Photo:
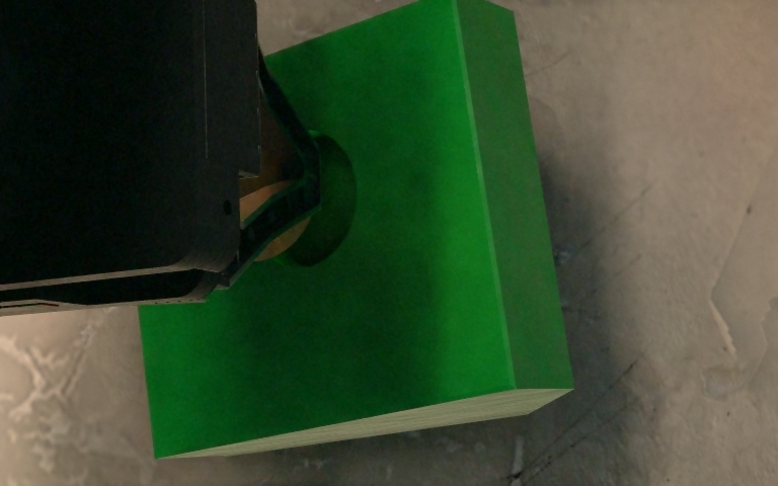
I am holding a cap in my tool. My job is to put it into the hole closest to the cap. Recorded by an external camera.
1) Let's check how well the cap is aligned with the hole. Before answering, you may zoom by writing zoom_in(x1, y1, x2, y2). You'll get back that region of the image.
zoom_in(160, 50, 450, 340)
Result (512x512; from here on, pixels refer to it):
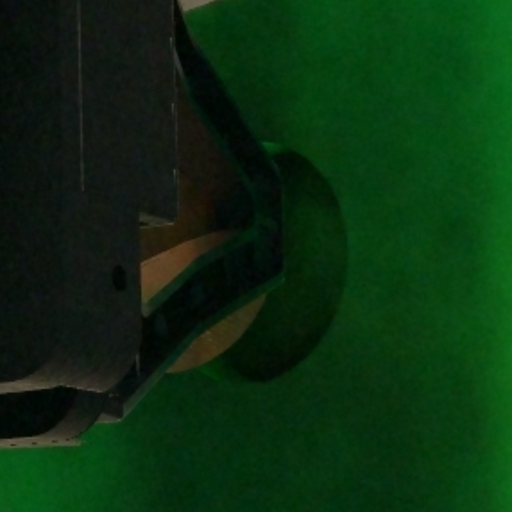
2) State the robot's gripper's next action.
Tilt the cap's rear end 10.0 degrees down in the image and 5.1 degrees away from the camera, pivoting on its leading end. Shift the cap 1.5 mm up in the image and 7.4 mm towards the camera. Then push it straight in.
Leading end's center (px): (178, 262)
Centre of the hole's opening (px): (247, 262)
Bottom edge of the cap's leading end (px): (149, 372)
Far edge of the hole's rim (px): (154, 247)
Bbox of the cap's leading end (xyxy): [82, 154, 277, 373]
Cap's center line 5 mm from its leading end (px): (158, 253)
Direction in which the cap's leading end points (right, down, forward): [0.45, 0.23, 0.86]
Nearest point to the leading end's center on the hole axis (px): (223, 258)
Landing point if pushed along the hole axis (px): (202, 266)
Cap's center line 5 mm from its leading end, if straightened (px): (154, 259)
